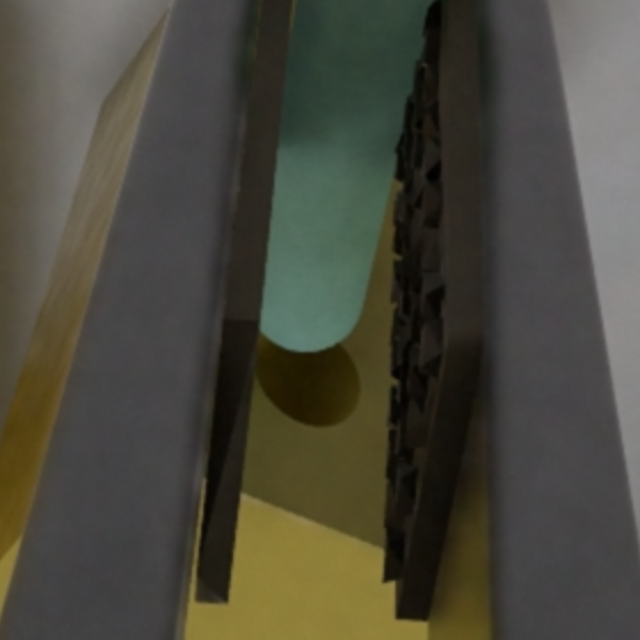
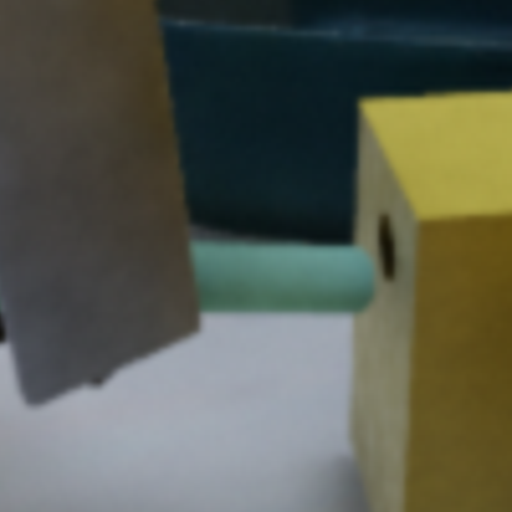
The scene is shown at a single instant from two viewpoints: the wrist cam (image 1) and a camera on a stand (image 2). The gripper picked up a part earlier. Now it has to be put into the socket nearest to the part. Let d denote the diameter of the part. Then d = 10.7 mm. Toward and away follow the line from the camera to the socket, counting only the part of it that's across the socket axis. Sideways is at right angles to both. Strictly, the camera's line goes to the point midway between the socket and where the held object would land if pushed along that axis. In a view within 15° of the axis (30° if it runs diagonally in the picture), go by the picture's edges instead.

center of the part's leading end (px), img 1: [305, 298]
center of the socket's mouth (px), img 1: [307, 373]
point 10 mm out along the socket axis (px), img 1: [358, 317]
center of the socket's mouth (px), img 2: [386, 247]
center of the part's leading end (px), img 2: [356, 280]
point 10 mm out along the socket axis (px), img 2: [327, 252]
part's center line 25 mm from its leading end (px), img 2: [224, 278]
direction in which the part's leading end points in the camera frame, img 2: [0.81, 0.14, 0.57]
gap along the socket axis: 6 mm
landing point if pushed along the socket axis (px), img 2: [391, 277]
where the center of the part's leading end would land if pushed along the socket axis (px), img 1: [277, 331]
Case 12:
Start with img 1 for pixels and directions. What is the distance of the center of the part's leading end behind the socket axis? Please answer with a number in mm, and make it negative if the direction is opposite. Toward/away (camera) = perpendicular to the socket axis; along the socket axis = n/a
1
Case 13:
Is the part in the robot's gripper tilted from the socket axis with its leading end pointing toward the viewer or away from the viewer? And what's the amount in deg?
away, 25.6°
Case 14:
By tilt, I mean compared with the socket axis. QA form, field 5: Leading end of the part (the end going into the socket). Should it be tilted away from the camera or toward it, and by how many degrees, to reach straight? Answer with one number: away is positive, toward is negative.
-25.6°
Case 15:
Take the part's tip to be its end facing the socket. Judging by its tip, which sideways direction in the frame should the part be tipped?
Left
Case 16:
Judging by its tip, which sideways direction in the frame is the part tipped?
Right
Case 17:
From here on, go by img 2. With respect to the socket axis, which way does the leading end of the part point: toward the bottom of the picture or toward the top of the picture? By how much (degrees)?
down, 4.8°
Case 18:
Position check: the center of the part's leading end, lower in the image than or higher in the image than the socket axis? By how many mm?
lower, 5 mm
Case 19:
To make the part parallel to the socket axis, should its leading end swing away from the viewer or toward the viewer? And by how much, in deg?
toward, 27.0°
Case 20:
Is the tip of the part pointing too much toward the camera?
No
